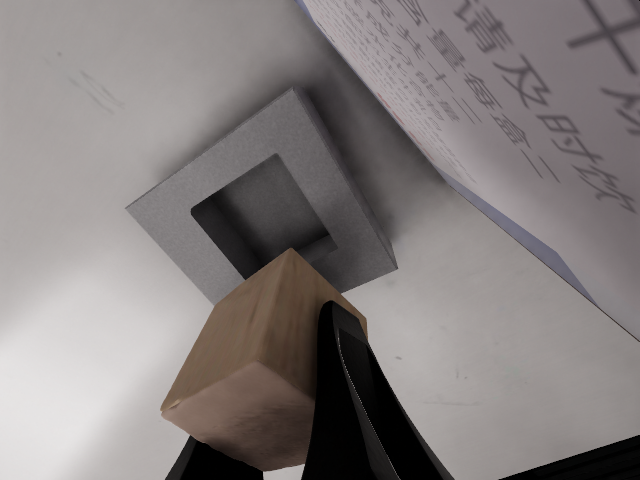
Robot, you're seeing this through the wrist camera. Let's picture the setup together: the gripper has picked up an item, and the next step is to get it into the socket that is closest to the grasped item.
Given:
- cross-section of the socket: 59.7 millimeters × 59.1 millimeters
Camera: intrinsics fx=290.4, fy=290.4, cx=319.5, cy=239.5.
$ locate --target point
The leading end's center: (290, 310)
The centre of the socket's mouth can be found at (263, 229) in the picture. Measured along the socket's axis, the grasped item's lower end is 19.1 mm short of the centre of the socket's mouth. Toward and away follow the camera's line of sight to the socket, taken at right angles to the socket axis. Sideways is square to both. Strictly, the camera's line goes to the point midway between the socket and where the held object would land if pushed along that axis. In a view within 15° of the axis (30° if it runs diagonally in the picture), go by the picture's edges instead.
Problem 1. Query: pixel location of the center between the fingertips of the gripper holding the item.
(285, 342)
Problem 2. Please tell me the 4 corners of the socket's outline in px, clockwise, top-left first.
(187, 210), (276, 152), (338, 248), (253, 290)
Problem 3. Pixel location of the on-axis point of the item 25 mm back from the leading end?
(281, 349)
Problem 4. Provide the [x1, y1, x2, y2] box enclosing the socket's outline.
[187, 152, 338, 290]
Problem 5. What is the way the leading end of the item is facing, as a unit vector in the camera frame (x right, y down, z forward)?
[0.08, -0.53, 0.85]
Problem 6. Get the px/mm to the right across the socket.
1.9
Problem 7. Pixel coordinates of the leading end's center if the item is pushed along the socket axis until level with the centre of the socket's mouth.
(295, 288)
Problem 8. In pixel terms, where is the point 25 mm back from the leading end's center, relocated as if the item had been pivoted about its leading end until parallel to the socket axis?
(280, 346)
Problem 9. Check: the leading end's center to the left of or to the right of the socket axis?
right
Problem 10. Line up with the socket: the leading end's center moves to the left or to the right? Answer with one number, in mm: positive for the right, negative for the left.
-29.5
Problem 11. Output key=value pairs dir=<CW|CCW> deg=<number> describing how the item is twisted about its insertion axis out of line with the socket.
dir=CCW deg=9
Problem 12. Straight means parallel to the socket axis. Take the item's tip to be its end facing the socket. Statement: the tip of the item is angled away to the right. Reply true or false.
false
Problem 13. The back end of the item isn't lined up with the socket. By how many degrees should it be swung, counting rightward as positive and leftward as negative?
-3°
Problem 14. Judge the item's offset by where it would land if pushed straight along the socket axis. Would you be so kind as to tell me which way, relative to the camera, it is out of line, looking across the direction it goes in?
Away from the camera
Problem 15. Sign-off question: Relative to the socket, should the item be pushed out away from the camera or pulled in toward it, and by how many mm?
In toward the camera, 29.1 mm
